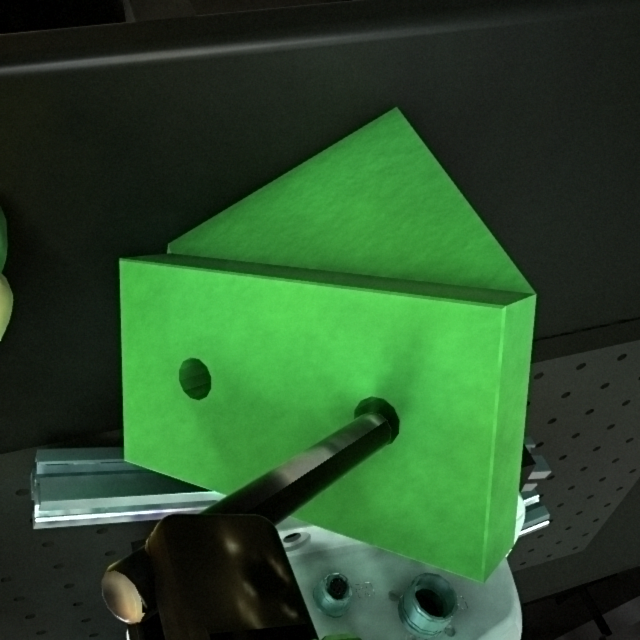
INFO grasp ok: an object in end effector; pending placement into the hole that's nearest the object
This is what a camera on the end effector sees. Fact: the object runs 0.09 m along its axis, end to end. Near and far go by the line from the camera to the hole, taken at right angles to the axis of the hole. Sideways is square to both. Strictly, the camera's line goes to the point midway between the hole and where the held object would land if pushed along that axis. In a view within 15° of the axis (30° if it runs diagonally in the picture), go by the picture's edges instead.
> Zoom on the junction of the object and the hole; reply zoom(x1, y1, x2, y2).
zoom(290, 350, 450, 510)
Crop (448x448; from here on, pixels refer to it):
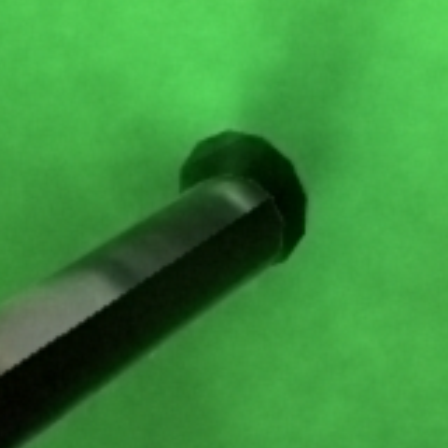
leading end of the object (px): (243, 219)
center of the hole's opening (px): (241, 200)
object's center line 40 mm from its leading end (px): (9, 374)
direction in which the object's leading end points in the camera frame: [0.50, -0.16, 0.85]
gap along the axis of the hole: 1 mm
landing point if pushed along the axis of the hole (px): (249, 216)

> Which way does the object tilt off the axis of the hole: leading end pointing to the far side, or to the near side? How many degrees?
far side, 2.2°

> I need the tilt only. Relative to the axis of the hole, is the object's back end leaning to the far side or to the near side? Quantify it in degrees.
near side, 2.2°

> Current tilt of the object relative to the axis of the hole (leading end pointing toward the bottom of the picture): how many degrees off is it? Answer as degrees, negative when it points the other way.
-2.1

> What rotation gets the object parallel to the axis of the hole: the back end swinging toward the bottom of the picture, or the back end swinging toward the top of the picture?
up
